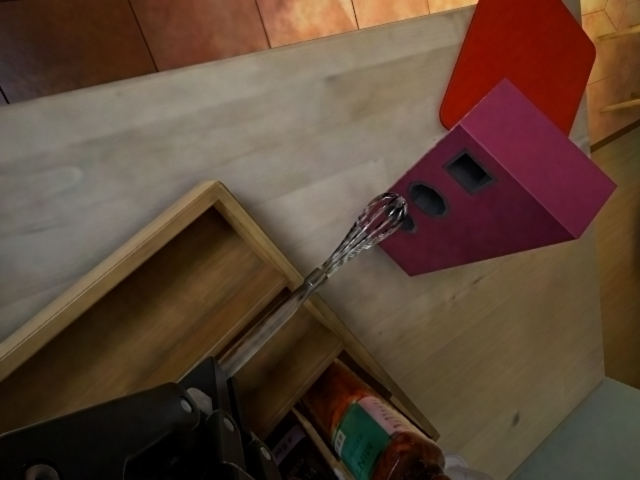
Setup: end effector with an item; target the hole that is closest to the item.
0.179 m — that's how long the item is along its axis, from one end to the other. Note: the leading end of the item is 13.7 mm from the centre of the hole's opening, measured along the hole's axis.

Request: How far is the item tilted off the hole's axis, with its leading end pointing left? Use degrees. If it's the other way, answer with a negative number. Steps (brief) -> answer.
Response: Leading end at [401, 198]
50 mm back along its center line: [331, 266]
If it were straight, that would be at [333, 268]
The difference has a component of 3.0 px left
At about 2.16 px/mm, that's 3.0 / 2.16 = 1.4 mm
Its rear end leans asin(1.4 / 50) = 2° that way, so its leading end points right
So: -2
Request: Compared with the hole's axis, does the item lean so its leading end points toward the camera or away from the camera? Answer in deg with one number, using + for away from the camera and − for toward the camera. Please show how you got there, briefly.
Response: If it were straight, the item would be seen about 61° from end-on
It's seen about 62° from end-on
Its rear end leans 62 - 61 = 1° away from the camera, so its leading end points toward the camera
So: -1
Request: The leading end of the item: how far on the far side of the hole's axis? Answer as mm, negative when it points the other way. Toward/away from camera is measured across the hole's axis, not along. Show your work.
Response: Leading end at [401, 198], hole at [427, 200]
Gap along the axis ≈ 13.7 mm
Pushed straight in, it lands at [418, 181]
Its miss has a component of 8.2 px toward the camera
Scale that way ≈ 1.07 px/mm
Offset = 8.2 / 1.07 = 7.7 mm
So: -7.7
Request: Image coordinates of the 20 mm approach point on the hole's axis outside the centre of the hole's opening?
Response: [403, 225]
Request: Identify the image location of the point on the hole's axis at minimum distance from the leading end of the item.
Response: [411, 217]
